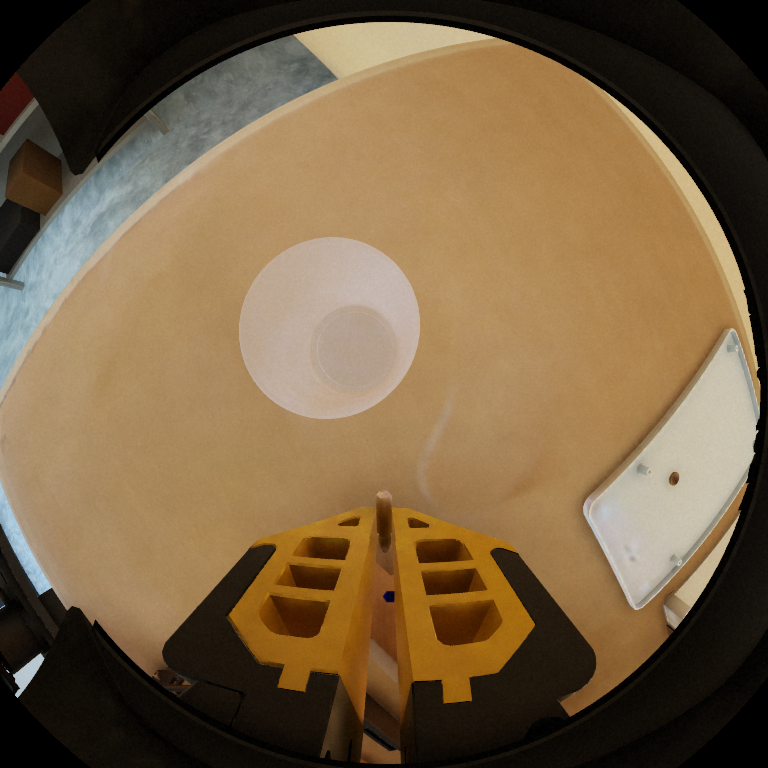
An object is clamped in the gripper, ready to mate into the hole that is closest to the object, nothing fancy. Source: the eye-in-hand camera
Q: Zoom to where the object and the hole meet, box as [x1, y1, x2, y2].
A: [290, 460, 480, 650]
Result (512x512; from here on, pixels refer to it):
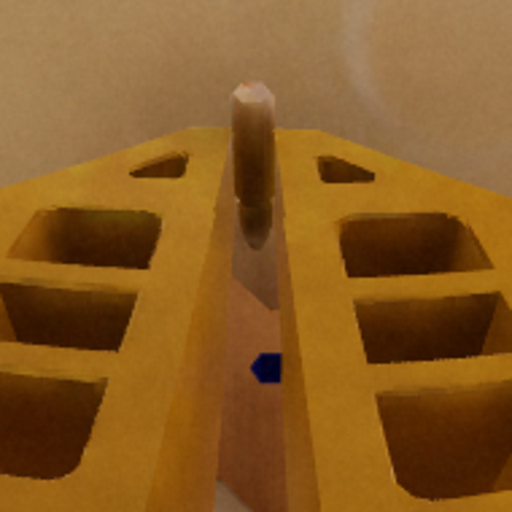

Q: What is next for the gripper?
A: Move the object 2 mm to the right and 3 mm toward the viewer. Then guide it straight in.

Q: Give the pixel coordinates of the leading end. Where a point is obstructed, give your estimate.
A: [256, 245]

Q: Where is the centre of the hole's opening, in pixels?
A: [271, 368]

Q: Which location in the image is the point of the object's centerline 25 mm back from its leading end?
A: [251, 93]

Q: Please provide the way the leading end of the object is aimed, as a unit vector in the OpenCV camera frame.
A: [0.02, 0.92, 0.40]

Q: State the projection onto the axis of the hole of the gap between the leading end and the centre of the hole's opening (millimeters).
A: 24 mm

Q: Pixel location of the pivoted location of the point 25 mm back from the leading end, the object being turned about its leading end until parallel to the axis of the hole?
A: [257, 90]

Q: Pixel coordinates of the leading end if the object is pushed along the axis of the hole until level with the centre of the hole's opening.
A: [256, 350]
